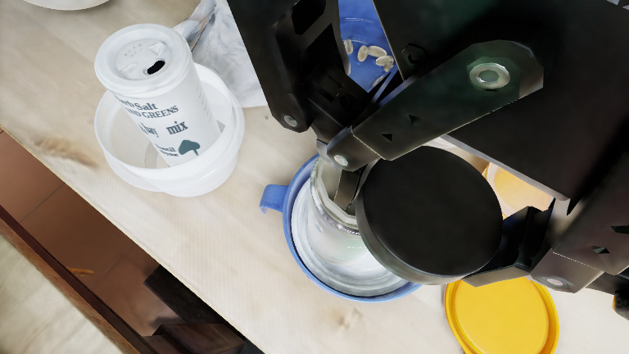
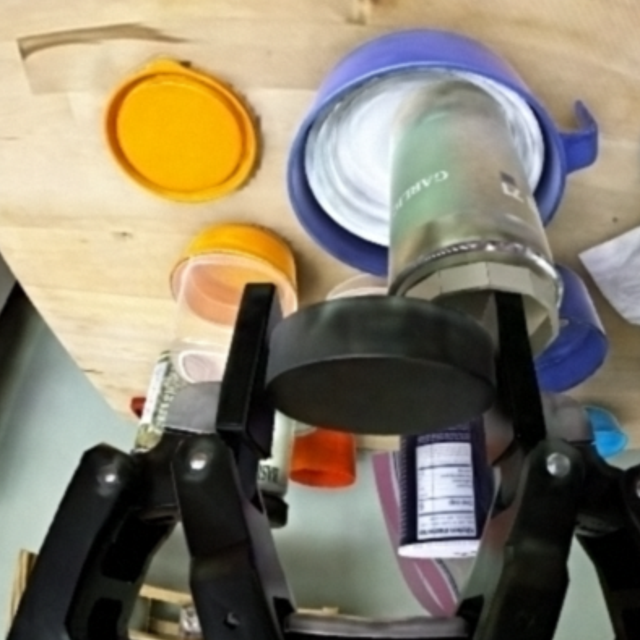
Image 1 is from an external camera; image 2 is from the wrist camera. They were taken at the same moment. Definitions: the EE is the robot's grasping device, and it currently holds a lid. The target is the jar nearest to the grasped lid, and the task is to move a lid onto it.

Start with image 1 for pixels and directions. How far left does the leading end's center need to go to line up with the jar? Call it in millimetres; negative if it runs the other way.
16
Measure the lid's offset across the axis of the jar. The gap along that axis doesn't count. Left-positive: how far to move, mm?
16 mm
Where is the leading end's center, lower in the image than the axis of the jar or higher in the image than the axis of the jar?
lower
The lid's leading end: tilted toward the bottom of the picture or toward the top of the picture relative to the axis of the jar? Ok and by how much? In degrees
5° down
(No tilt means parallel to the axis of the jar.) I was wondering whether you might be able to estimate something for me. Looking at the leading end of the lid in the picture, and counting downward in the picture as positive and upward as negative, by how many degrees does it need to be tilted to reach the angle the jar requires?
-5°
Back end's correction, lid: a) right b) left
b
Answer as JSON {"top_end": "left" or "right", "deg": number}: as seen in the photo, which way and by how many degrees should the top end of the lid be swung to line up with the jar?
{"top_end": "left", "deg": 3}
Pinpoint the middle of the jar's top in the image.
(367, 174)
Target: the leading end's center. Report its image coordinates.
(420, 217)
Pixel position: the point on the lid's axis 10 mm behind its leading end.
(431, 206)
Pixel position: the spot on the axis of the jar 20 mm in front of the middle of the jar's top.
(377, 153)
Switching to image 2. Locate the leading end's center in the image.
(381, 354)
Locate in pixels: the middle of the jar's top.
(479, 337)
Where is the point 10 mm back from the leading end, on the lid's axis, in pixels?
(380, 395)
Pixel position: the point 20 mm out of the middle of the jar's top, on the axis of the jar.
(486, 406)
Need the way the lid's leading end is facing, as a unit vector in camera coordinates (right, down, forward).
[0.02, -0.84, 0.54]
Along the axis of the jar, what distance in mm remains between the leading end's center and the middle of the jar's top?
12 mm
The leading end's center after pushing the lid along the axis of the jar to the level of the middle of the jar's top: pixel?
(382, 309)
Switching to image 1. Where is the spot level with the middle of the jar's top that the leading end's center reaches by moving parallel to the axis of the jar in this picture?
(410, 226)
